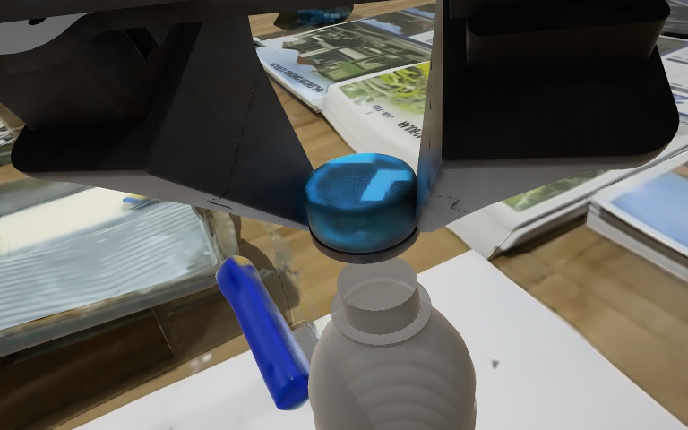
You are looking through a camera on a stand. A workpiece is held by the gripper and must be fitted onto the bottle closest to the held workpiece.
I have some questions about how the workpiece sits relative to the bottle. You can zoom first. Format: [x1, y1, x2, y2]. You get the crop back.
[300, 170, 530, 400]
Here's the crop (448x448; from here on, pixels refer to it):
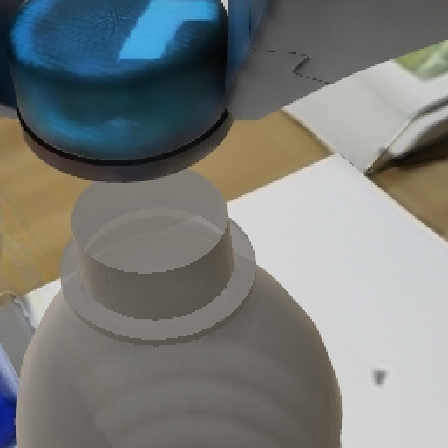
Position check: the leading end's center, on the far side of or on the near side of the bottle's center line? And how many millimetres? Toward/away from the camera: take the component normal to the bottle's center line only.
near side, 2.4 mm
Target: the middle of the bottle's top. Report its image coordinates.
(148, 214)
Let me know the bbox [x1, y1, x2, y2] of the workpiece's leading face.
[20, 48, 235, 182]
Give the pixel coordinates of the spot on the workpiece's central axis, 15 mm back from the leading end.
(116, 24)
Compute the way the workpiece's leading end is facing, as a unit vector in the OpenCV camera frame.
[0.12, 0.80, 0.59]
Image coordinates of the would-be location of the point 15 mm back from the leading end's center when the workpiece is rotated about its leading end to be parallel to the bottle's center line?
(117, 23)
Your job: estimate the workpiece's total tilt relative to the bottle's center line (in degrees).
1 degree
